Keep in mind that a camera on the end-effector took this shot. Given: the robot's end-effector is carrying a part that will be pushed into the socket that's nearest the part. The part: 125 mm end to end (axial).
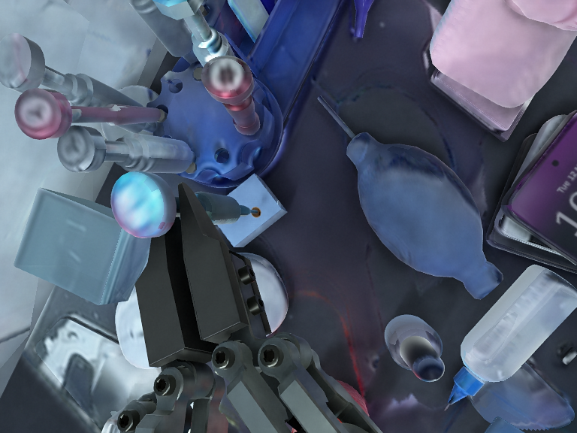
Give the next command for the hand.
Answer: Swing the part's back end 5° right and 3° toward the top of the picture, pivoting on its leading end. Move the part 2.1 mm left. Then push it straight in.
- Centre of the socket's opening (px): [255, 212]
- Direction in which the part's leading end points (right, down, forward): [0.22, 0.01, 0.98]
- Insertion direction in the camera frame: [0.13, 0.06, 0.99]
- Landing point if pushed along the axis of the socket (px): [259, 212]
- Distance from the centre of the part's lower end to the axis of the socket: 2.1 mm
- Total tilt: 6°
